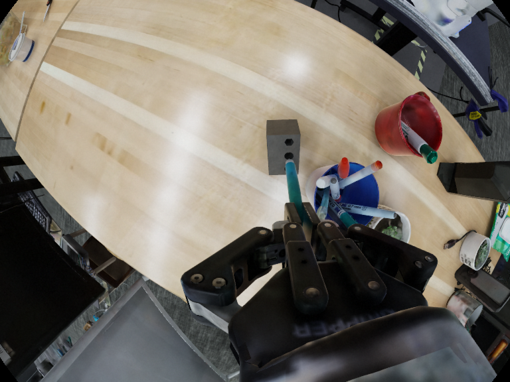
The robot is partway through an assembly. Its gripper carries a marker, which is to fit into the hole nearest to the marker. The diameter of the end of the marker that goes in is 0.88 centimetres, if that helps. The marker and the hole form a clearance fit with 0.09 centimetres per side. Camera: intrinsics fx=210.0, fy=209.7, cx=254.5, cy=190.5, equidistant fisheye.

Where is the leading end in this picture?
[289, 159]
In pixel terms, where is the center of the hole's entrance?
[289, 156]
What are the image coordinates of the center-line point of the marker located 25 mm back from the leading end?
[291, 171]
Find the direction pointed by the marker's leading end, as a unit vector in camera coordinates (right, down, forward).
[0.05, -0.63, 0.78]
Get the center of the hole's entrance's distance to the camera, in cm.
24.1 cm
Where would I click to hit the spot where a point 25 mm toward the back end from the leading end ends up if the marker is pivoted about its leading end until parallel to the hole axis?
[290, 174]
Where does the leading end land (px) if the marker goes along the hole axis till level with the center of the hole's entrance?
[288, 153]
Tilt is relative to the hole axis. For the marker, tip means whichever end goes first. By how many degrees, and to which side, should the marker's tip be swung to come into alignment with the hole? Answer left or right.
1.7 degrees, right
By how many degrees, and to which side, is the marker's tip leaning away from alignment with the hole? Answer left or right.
1.7 degrees, left
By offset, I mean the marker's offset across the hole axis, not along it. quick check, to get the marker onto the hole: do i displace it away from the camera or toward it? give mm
away from the camera, 3 mm
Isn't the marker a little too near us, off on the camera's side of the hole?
Yes
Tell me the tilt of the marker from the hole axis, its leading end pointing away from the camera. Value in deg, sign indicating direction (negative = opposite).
+6.9
